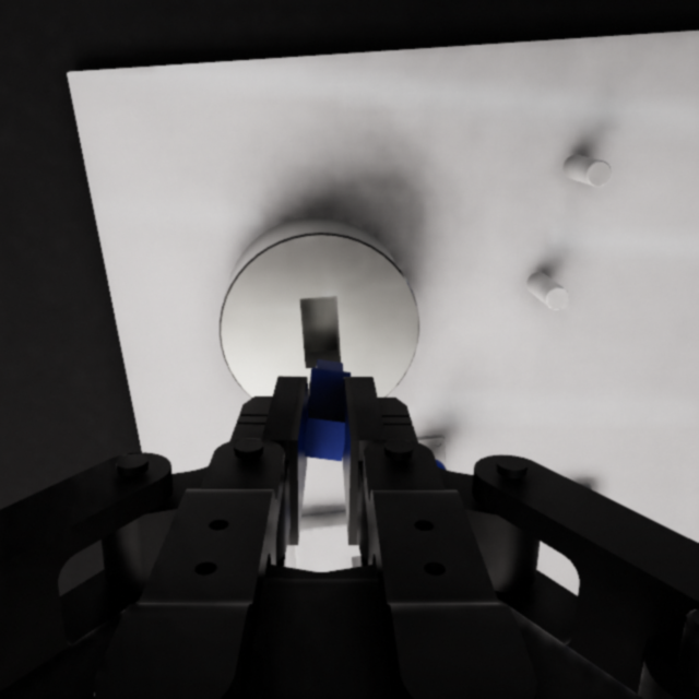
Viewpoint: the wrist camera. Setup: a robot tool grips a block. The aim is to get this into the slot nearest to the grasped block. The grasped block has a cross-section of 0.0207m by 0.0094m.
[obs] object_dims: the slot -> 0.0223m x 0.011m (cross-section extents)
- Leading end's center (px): (324, 393)
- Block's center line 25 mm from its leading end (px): (325, 437)
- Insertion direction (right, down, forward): [-0.10, -0.36, 0.93]
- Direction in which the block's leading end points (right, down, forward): [-0.04, -0.33, 0.94]
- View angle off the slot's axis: 19.9°
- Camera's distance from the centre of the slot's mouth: 20.7 cm
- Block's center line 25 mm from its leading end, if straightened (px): (331, 440)
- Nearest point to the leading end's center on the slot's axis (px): (328, 379)
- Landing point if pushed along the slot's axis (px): (317, 345)

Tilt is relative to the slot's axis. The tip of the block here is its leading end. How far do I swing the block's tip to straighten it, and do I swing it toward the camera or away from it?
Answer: 2.2°, toward the camera

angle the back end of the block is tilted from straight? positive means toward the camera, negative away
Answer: +2.2°

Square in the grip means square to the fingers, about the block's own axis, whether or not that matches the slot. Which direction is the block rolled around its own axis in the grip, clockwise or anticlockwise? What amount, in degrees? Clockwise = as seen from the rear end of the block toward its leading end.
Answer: Clockwise, 8.0°

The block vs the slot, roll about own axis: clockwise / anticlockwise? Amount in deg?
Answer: Clockwise, 12.2°

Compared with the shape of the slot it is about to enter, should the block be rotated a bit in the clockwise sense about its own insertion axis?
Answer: No

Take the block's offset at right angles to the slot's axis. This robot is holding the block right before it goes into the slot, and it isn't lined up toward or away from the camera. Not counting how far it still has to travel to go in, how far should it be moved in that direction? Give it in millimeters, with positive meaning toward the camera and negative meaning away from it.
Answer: +4 mm

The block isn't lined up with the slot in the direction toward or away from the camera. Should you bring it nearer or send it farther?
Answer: Nearer

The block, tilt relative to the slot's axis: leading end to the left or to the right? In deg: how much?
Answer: Right, 3.2°

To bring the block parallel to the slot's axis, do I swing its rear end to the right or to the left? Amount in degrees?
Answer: Right, 3.2°
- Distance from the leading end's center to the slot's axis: 4 mm
